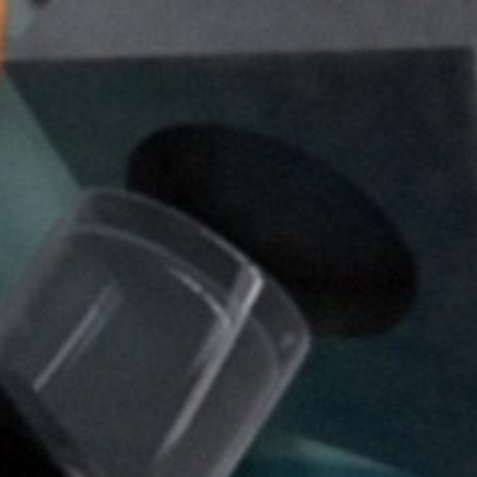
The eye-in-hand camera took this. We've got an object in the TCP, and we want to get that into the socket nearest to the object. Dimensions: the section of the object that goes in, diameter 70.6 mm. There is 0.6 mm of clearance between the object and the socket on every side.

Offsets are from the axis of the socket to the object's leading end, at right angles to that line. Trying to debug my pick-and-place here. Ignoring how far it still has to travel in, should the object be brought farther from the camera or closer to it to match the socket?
Closer
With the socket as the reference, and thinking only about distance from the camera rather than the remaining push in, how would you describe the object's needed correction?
Closer to the camera
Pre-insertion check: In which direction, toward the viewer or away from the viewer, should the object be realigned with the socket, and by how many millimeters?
Toward the viewer, 21.4 mm
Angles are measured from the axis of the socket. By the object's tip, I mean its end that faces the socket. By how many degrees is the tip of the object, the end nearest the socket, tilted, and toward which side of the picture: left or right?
2° to the right
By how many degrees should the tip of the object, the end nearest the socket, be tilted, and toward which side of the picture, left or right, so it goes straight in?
2° to the left
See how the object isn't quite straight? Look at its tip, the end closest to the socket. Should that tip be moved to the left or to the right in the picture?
Left
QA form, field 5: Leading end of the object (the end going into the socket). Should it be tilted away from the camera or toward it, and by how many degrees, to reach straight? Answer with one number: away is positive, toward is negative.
7°
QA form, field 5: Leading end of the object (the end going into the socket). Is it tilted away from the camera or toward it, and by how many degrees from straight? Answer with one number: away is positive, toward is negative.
-7°
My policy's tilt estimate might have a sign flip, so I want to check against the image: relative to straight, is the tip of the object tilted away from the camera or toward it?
The tip is tilted toward the camera.
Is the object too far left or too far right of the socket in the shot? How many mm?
Left, 10.5 mm
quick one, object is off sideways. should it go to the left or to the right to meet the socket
to the right
